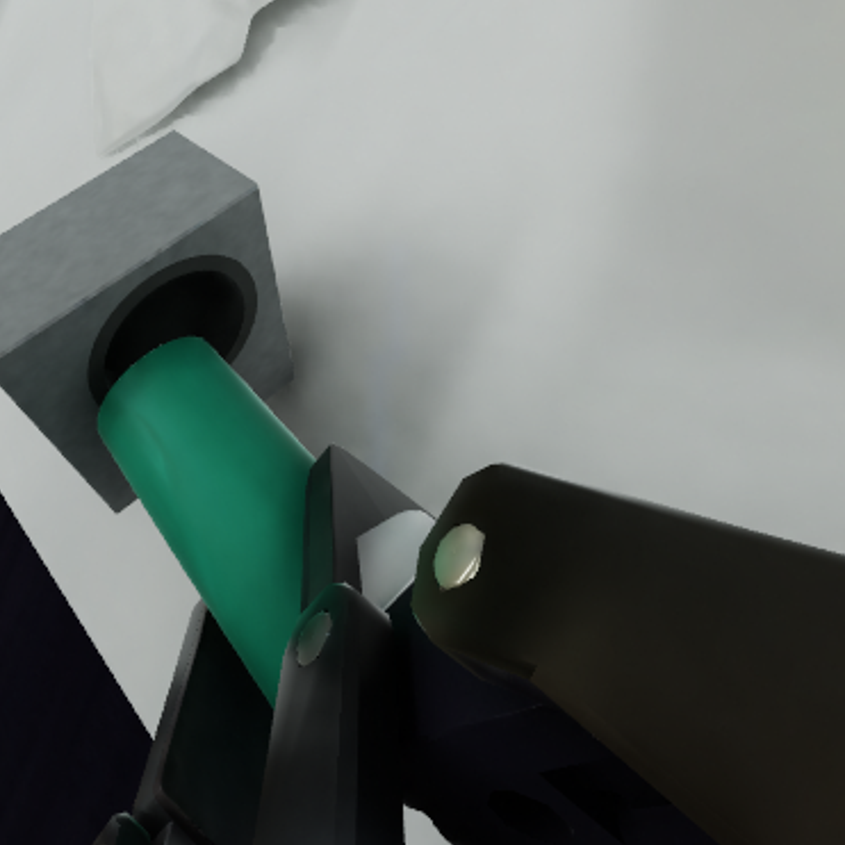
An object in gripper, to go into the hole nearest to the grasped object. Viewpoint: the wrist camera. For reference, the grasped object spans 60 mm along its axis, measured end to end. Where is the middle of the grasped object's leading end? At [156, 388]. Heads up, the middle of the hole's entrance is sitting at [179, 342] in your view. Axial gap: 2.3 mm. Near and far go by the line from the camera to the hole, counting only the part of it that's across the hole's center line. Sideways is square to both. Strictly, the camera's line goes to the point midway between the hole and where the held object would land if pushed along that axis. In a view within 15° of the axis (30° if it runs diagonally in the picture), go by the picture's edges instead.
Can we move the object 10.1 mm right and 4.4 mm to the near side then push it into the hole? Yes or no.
No. Tilt the object's rear end 8° to the near side, pivoting on its leading end. Then make that move, and guide it straight in.
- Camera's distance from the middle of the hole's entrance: 11.9 cm
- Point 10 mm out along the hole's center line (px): [205, 372]
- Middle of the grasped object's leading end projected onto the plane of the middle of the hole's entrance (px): [150, 381]
